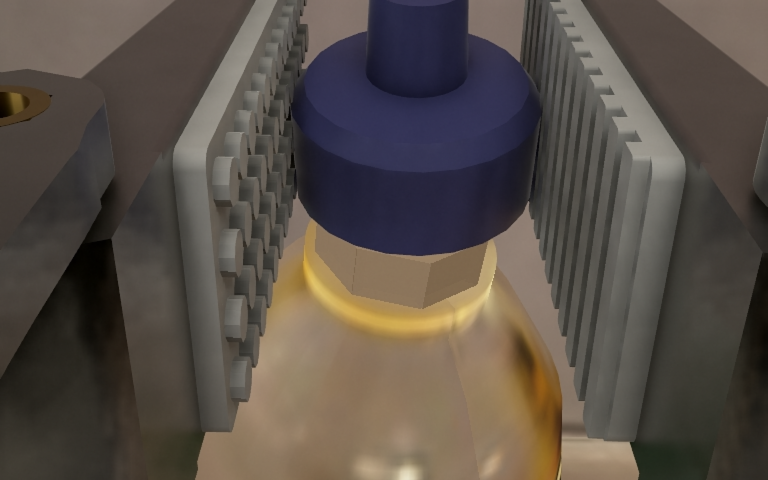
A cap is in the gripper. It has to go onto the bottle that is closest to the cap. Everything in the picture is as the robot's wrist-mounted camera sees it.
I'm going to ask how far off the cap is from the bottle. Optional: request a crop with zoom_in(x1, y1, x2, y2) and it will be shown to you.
zoom_in(220, 0, 680, 460)
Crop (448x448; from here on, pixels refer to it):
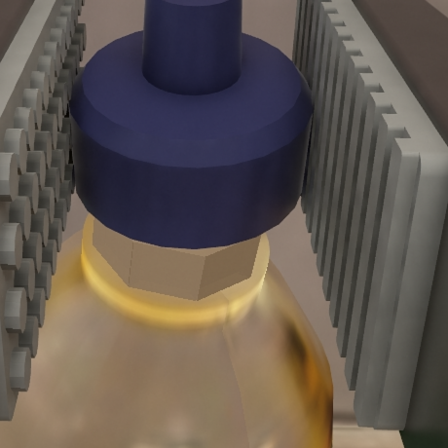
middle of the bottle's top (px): [184, 194]
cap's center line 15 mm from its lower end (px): [192, 50]
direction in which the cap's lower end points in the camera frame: [0.00, 0.75, 0.66]
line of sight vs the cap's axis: 53 degrees
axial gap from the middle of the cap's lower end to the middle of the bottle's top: 3.2 mm
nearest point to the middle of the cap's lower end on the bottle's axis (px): [188, 172]
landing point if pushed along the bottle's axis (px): [184, 195]
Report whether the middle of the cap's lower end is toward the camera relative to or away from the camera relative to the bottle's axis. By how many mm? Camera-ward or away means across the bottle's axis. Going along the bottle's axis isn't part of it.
0.1 mm toward
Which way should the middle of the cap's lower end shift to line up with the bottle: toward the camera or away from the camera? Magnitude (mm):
0.1 mm away
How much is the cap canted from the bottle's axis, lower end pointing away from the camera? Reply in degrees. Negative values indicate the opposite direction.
-1
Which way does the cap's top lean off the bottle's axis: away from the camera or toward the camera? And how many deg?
1 degree away
